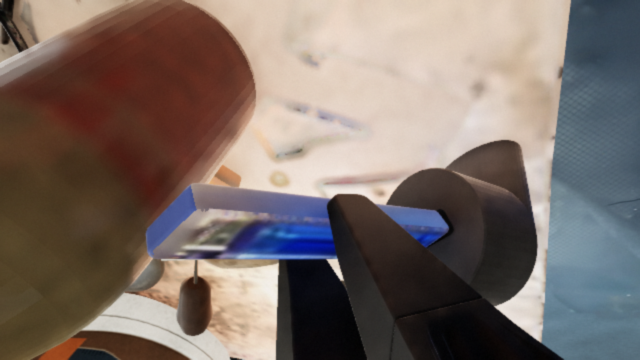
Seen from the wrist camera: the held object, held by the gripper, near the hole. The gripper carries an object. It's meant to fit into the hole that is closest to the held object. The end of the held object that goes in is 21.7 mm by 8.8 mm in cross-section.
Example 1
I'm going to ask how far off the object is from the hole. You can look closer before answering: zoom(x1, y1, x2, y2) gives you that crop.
zoom(220, 0, 580, 360)
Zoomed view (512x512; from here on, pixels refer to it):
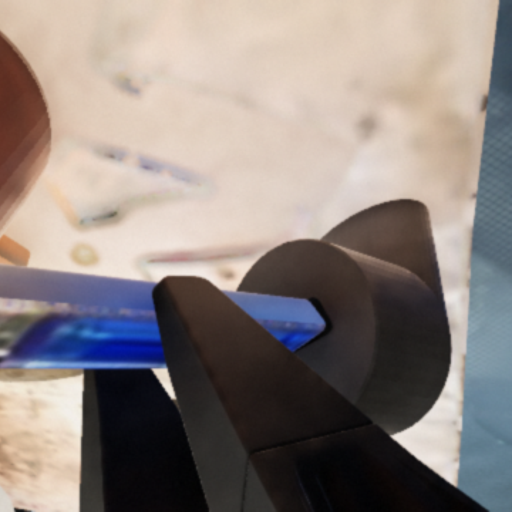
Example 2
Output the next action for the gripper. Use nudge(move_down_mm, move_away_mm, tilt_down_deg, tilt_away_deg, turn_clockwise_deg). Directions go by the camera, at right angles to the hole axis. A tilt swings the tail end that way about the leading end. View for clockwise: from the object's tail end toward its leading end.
nudge(-0.6, 1.9, -5, 2, 4)
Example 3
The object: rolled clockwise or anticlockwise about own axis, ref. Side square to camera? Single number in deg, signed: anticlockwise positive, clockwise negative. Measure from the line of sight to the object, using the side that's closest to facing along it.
32.1
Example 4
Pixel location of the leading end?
(289, 335)
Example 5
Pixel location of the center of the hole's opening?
(289, 332)
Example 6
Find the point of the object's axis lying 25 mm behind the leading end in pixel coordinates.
(207, 330)
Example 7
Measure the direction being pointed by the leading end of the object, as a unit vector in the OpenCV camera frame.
[0.82, 0.12, 0.56]
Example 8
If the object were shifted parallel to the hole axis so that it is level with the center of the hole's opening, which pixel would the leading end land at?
(295, 336)
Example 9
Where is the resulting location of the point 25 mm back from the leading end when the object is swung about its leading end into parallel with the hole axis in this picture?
(206, 319)
